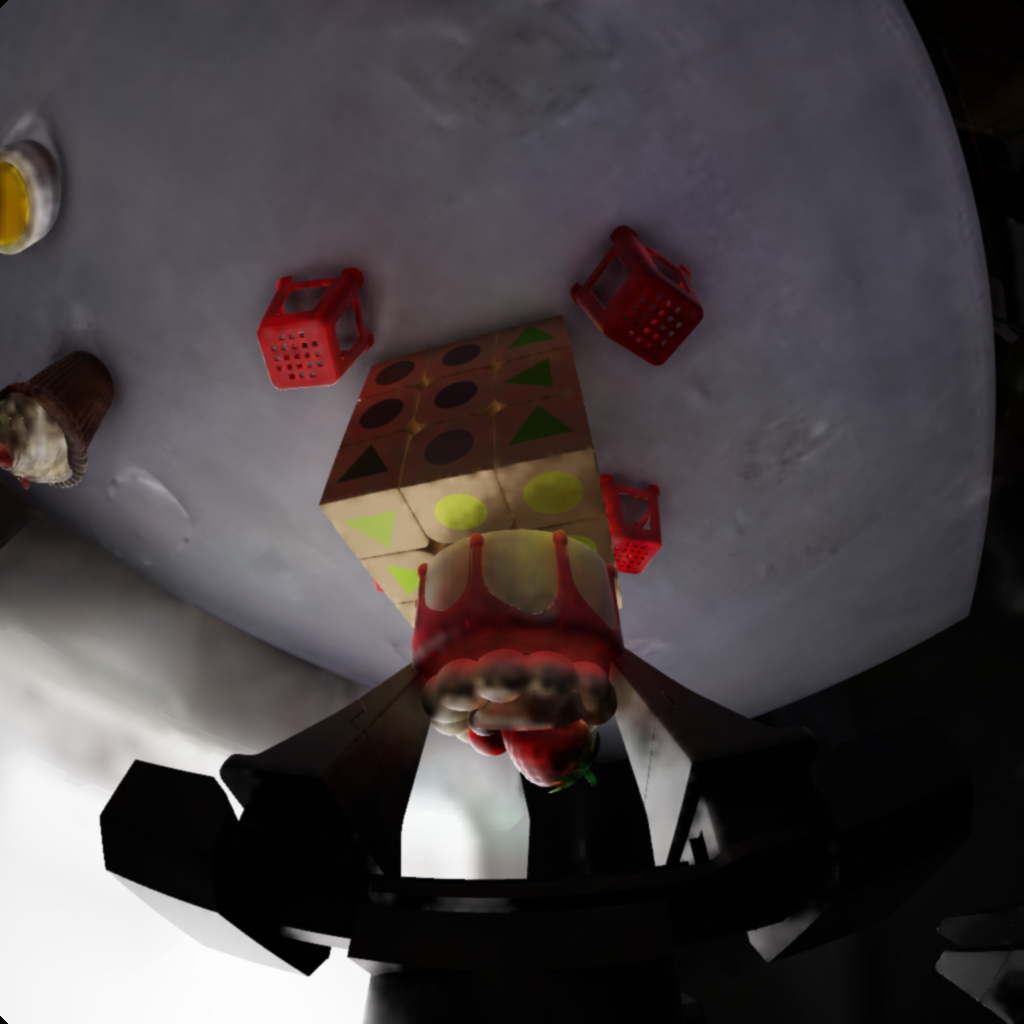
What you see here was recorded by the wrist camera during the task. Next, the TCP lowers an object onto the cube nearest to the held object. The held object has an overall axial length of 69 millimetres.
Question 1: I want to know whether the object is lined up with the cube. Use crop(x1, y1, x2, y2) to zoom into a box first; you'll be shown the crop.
crop(170, 140, 770, 740)
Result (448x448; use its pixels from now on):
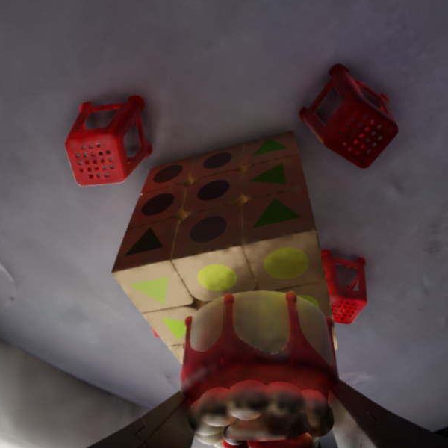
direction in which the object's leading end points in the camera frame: [-0.03, -0.73, 0.68]
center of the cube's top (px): (237, 318)
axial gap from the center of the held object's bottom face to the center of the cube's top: 9 mm
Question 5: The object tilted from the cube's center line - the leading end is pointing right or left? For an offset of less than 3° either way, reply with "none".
none
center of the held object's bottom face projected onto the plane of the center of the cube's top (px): (256, 317)
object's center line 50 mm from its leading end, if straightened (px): (258, 440)
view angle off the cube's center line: 53°
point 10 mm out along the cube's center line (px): (237, 336)
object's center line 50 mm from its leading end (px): (260, 440)
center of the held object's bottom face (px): (256, 334)
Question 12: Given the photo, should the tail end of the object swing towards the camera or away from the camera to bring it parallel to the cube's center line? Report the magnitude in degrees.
0°
